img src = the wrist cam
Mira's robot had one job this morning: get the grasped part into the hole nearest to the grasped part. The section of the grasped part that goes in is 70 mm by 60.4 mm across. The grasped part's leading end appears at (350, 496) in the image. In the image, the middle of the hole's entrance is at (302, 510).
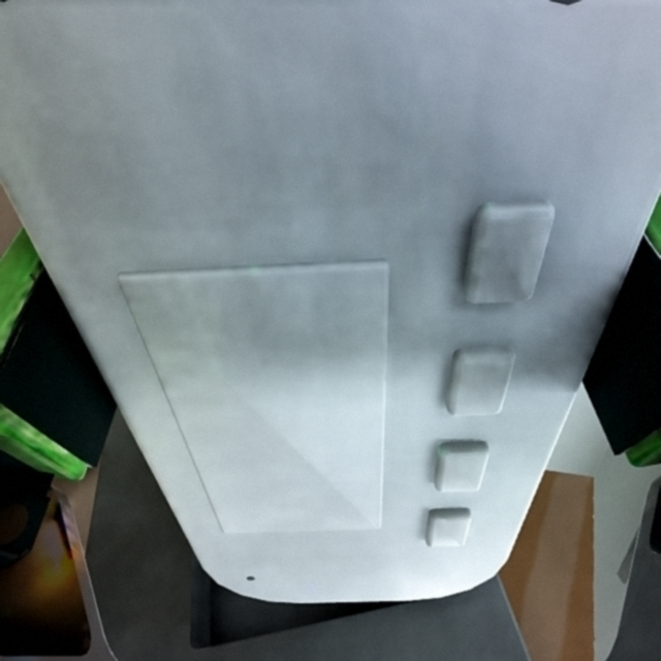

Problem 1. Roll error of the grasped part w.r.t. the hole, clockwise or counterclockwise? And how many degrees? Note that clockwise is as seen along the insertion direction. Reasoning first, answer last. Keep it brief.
Across its leading end, its midline runs from (281, 498) to (420, 494)
Matched to the hole, that would run from (281, 509) to (417, 483)
So it's rolled about 10° clockwise
Answer: Clockwise, 10°

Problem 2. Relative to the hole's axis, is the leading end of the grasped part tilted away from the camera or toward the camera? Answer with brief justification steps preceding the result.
If it were straight, the grasped part would be seen about 18° from end-on
It's seen about 31° from end-on
Its tail end leans 31 - 18 = 13° away from the camera, so its leading end points toward the camera
Answer: Toward

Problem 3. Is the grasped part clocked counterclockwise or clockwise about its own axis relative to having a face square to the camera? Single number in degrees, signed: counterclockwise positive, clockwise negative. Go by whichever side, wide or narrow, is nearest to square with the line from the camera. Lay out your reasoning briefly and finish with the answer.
Across its leading end, its midline runs from (281, 498) to (420, 494)
Square to the camera, that would run from (281, 499) to (420, 493)
So it's rolled about 0°
Answer: 0
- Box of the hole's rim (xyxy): [189, 409, 439, 651]
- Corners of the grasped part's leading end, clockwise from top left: (288, 423), (406, 419), (440, 601), (271, 605)
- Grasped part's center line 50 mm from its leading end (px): (344, 380)
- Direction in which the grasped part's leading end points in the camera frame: [0.06, 0.79, 0.61]
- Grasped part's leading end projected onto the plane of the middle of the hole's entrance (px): (350, 508)
